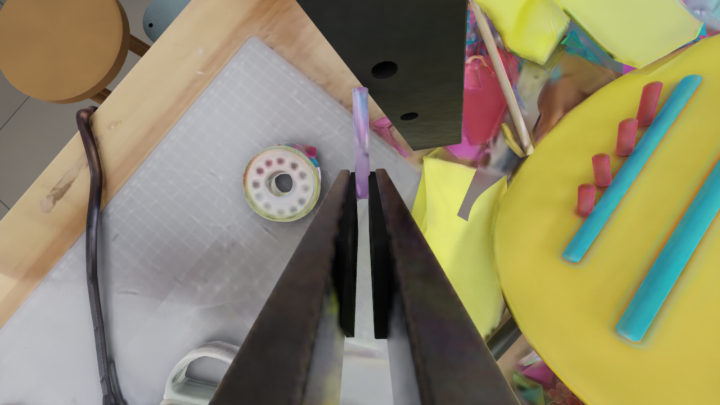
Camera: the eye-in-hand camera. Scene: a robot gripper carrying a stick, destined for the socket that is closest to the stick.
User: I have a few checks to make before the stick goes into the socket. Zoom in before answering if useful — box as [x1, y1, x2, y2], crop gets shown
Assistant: [300, 30, 470, 200]
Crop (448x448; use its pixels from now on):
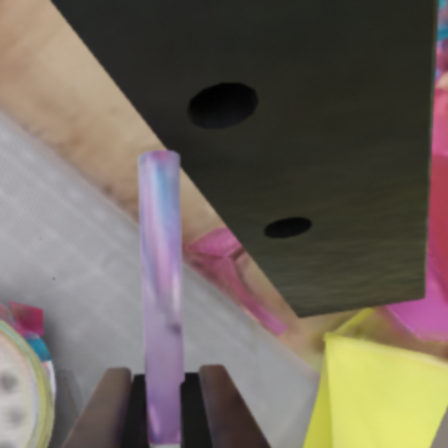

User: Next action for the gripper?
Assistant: Swing the stick's rear end 11° nearer to the camera, pivoting on its leading end. Move the stick 8.9 mm to the right and 4.4 mm nearer to the camera. Then push it straight in.
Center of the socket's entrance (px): [222, 107]
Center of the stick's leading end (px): [158, 156]
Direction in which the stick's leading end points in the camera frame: [-0.03, -0.99, -0.14]
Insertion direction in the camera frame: [-0.04, -1.00, 0.05]
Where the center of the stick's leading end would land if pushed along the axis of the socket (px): [157, 133]
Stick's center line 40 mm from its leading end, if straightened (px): [171, 440]
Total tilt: 11°
